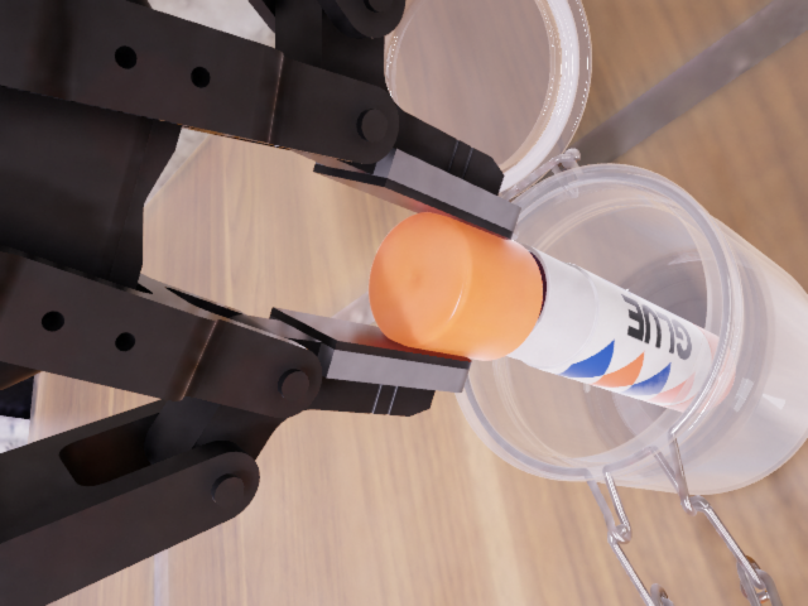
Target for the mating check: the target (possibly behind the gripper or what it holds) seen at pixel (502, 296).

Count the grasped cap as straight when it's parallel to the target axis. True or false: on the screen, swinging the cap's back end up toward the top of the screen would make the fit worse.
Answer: False
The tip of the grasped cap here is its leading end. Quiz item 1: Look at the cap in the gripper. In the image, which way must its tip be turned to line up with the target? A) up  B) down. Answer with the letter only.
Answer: B
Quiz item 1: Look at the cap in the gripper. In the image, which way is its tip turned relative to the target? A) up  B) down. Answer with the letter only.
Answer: A
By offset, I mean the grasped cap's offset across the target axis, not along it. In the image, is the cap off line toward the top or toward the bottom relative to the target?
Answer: Toward the bottom
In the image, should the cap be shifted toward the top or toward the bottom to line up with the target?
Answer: Toward the top
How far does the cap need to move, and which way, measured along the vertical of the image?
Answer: 1.6 mm toward the top
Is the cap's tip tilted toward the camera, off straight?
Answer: No.
